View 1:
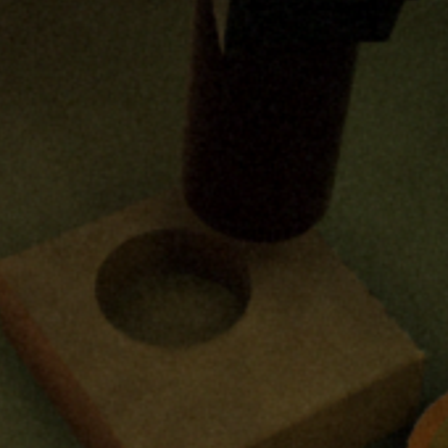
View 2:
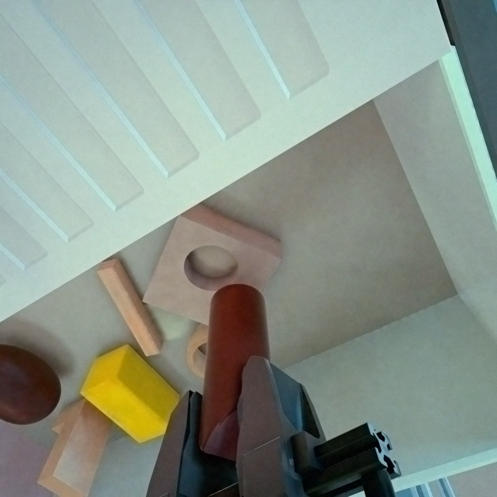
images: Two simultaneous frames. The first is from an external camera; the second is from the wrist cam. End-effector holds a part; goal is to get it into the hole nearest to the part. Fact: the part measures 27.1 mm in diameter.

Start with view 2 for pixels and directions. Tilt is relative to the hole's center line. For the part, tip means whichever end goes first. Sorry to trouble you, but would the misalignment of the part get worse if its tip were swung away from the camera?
No
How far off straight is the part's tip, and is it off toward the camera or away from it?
4°, toward the camera
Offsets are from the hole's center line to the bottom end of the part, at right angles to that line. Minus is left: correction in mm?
-15.2 mm
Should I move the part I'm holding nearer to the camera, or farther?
I should move it nearer.
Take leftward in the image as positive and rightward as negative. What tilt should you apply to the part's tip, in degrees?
-2°
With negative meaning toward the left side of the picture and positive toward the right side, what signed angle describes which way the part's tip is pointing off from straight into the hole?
-2°
